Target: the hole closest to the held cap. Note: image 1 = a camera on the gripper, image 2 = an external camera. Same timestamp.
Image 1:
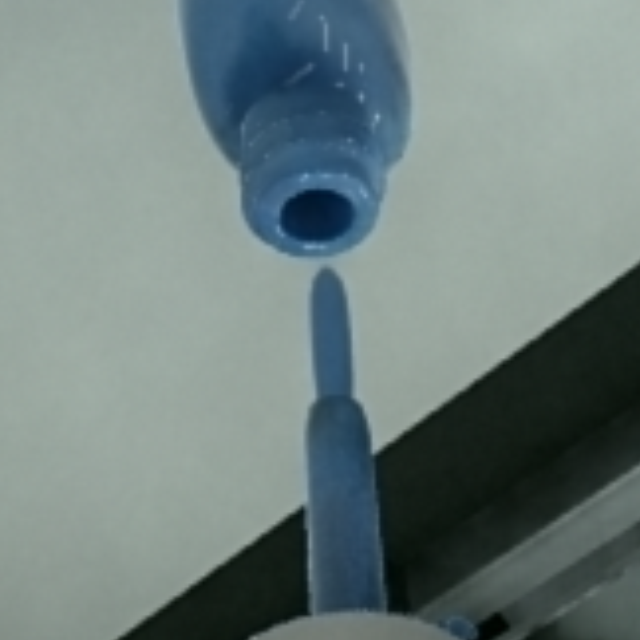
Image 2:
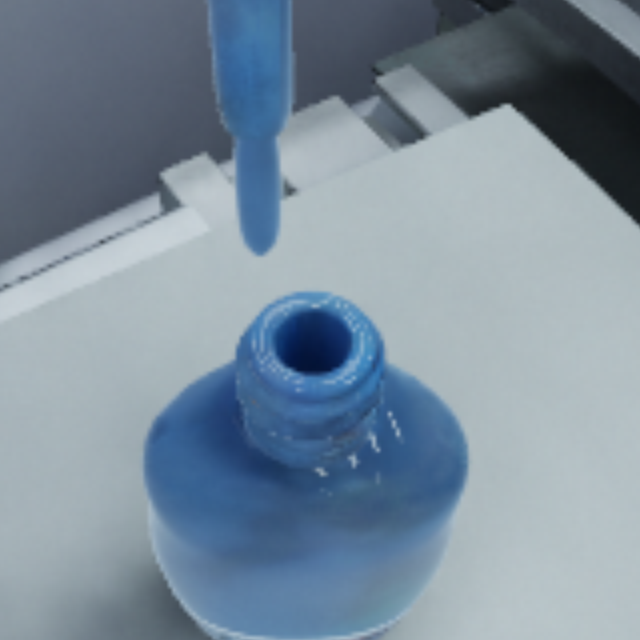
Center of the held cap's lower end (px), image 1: (326, 272)
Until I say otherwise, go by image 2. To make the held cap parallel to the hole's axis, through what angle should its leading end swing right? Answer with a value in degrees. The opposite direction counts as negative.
0.2
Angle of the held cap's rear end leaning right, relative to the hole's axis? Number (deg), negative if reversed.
0.2
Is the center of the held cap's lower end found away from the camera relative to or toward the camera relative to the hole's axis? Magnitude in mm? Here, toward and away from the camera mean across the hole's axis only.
Away, 1 mm
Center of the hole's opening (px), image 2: (312, 340)
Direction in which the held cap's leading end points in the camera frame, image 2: [0.16, 0.56, 0.81]
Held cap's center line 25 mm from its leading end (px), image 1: (345, 554)
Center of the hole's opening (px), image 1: (316, 216)
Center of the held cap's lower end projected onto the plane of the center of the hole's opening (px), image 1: (315, 181)
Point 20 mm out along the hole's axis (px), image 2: (318, 164)
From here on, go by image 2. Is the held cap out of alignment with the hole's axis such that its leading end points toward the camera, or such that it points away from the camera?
Away
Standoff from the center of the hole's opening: 10 mm
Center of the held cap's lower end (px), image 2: (260, 248)
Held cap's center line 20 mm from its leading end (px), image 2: (252, 40)
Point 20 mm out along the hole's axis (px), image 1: (339, 407)
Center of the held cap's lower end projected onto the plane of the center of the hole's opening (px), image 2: (262, 330)
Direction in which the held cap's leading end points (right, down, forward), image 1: [0.01, -0.60, 0.80]
